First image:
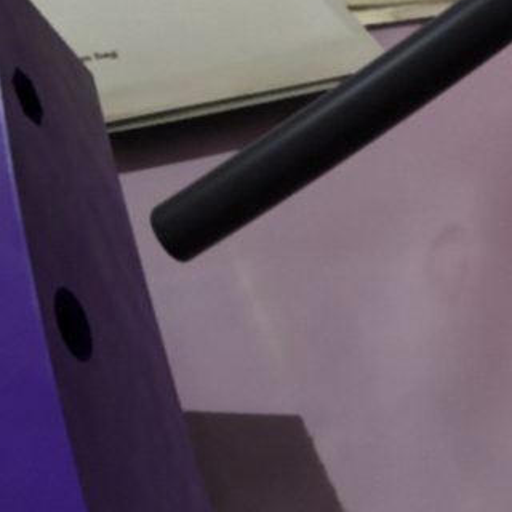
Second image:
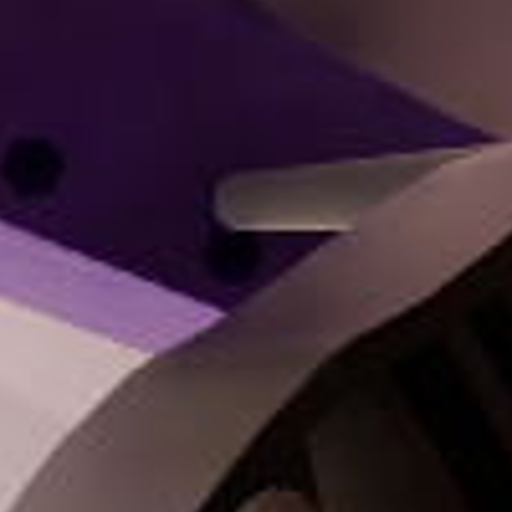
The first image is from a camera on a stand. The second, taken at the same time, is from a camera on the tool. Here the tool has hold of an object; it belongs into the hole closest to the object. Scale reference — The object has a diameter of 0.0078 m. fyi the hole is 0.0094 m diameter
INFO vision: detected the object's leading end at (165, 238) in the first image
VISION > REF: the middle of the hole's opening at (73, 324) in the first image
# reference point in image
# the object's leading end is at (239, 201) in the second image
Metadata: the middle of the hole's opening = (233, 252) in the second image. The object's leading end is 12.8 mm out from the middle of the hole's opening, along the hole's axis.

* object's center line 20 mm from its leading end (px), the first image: (301, 149)
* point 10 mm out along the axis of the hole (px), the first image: (150, 299)
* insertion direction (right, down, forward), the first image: [-0.92, 0.37, 0.12]
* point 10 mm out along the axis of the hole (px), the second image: (267, 248)
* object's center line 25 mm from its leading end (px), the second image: (299, 198)
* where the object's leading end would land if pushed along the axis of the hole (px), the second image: (197, 209)
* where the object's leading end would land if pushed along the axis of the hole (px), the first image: (73, 271)

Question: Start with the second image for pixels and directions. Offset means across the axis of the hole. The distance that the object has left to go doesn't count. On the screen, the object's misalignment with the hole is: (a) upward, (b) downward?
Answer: (a) upward

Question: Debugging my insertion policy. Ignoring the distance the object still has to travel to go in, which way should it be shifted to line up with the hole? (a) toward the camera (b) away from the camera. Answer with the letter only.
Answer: b

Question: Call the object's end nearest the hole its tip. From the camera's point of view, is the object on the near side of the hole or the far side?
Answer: The near side.

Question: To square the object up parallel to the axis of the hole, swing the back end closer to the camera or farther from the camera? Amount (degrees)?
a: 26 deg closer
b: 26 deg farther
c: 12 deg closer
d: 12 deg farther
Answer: d

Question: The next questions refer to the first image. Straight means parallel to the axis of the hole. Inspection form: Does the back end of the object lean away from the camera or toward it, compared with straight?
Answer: The back end leans 5° toward the camera.

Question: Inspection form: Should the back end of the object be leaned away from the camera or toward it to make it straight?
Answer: The back end should be leaned 5° away from the camera.
